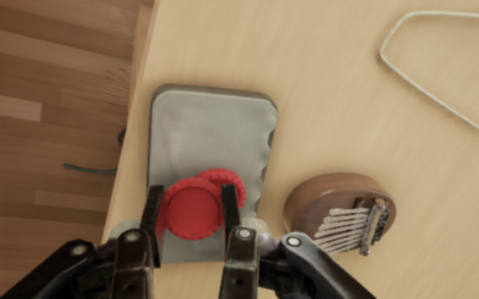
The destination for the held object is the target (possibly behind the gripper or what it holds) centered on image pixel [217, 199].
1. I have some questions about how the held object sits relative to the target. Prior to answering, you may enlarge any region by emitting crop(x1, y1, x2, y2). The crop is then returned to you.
crop(100, 100, 270, 270)
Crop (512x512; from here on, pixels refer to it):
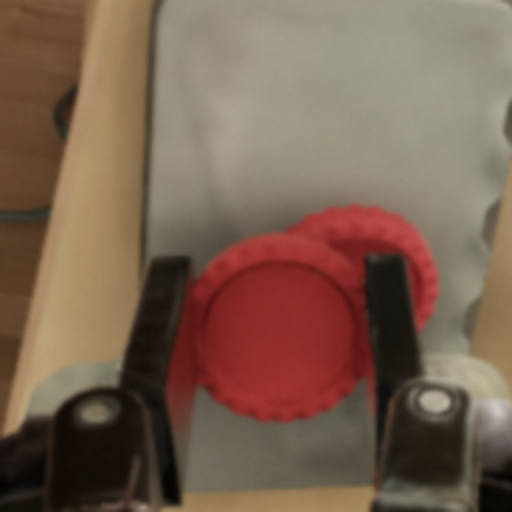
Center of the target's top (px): [351, 299]
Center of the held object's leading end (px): [281, 321]
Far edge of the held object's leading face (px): [298, 405]
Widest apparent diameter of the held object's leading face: 189 px
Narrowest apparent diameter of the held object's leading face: 175 px
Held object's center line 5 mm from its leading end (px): [280, 332]
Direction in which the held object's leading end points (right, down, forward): [-0.08, -0.23, 0.97]
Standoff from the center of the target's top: 5.3 mm
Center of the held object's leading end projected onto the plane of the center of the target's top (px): [277, 302]
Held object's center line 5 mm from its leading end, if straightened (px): [284, 339]

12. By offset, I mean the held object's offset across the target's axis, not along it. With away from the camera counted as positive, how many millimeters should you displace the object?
3.2 mm

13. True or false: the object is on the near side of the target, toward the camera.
True

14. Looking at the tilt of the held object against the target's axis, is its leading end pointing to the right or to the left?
Right

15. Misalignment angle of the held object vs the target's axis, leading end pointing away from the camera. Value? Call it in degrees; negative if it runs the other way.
18

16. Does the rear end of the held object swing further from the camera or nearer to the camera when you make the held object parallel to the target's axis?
Further
